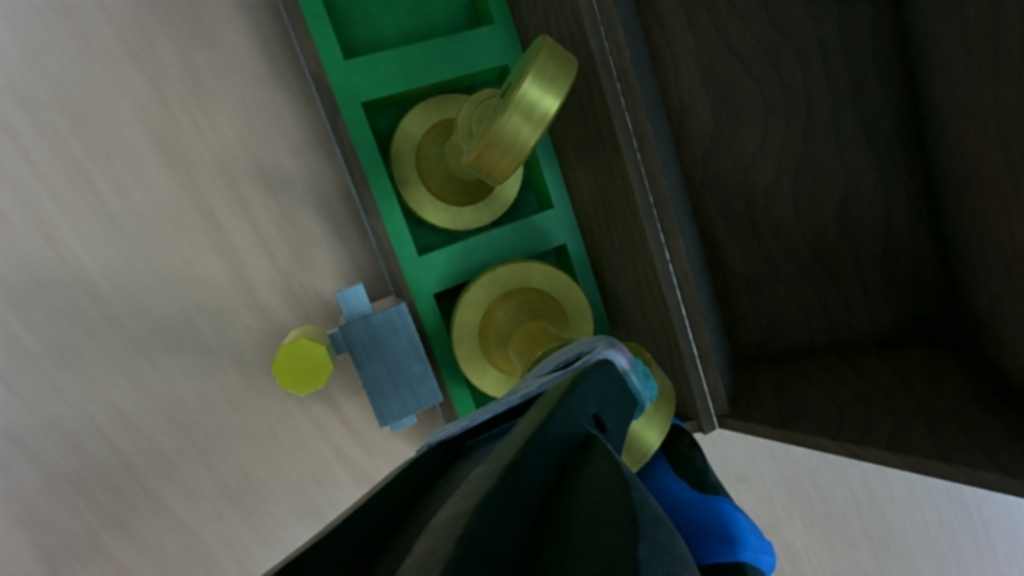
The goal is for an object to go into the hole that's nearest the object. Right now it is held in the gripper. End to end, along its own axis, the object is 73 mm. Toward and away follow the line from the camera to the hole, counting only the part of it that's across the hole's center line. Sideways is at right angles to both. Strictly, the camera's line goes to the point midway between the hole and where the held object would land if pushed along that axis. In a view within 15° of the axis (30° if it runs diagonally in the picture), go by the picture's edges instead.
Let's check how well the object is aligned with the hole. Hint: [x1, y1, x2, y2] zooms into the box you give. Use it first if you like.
[260, 30, 800, 570]
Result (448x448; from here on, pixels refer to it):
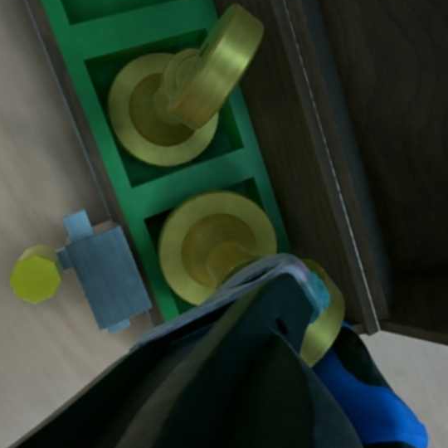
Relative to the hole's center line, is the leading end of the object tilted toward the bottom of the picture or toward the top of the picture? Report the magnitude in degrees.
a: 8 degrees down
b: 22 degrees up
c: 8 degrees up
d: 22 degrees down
c
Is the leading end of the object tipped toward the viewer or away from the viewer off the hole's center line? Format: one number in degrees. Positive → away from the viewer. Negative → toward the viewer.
4
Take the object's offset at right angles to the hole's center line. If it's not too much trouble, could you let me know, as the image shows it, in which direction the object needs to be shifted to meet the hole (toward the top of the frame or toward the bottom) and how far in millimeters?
Toward the bottom of the frame, 1.2 mm
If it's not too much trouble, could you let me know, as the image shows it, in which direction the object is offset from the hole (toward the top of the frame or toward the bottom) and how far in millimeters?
Toward the top of the frame, 1.2 mm
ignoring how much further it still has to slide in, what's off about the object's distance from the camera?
it's too close
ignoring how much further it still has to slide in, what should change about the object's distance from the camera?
make it farther
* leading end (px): x=216, y=247
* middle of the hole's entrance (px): x=220, y=252
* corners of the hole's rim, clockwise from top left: x=142, y=218, x=254, y=175, x=288, y=283, x=185, y=332
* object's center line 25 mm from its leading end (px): x=233, y=269
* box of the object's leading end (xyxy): [157, 189, 271, 302]
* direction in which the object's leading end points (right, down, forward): [-0.18, -0.17, 0.97]
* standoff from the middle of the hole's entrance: 5.8 mm
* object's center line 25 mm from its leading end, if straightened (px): x=244, y=259
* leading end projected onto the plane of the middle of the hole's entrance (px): x=211, y=244
